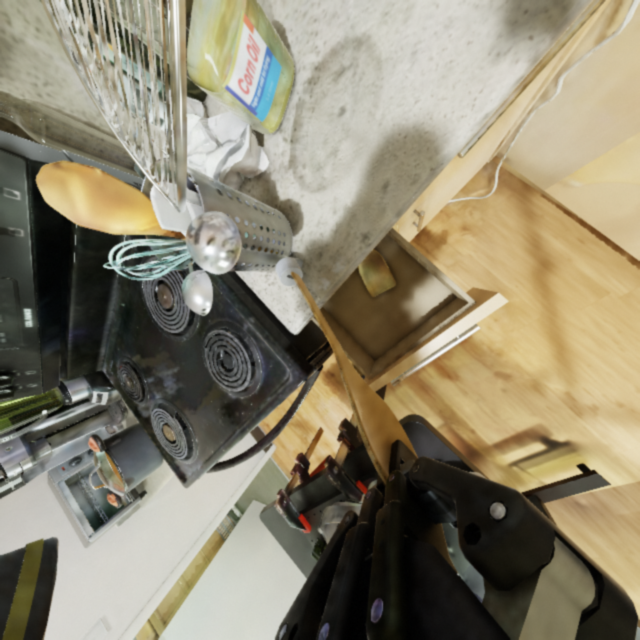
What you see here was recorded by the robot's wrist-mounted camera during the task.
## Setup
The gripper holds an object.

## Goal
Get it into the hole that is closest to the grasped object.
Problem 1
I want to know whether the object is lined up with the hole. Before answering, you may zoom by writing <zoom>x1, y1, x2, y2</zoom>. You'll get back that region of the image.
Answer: <zoom>250, 240, 350, 340</zoom>
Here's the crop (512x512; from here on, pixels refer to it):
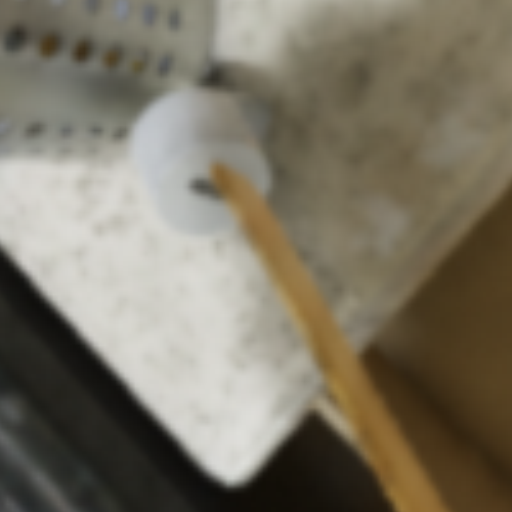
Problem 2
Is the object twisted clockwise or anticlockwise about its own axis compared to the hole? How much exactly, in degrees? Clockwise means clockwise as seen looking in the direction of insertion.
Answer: Can't tell exactly from this view: somewhere between 27° clockwise and 2° anticlockwise. I'd look again from closer, or from another side.
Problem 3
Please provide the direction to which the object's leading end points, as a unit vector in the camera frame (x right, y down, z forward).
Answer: [-0.35, -0.66, 0.67]
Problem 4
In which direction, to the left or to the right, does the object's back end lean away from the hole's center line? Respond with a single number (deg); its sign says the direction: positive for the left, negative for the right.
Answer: 0
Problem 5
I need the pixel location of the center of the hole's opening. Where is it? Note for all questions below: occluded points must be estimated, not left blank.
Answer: (214, 190)
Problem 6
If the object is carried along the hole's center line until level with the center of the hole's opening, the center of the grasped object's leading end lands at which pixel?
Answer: (220, 157)
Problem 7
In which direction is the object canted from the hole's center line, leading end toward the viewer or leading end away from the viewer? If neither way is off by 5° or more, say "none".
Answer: Away
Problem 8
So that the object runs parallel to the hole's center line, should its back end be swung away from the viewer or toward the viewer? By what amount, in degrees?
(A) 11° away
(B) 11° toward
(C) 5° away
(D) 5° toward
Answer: A
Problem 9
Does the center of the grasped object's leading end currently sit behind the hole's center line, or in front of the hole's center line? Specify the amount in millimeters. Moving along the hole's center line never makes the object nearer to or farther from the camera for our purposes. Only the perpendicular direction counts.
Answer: Hard to tell from this view: somewhere between 14.0 mm in front and 4.0 mm in front. I'd look again from closer, or from another side.
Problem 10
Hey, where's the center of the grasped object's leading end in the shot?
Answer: (228, 173)
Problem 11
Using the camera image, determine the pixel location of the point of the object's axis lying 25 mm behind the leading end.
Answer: (250, 214)
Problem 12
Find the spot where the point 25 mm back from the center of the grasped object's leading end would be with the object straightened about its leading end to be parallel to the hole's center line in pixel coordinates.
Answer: (255, 224)
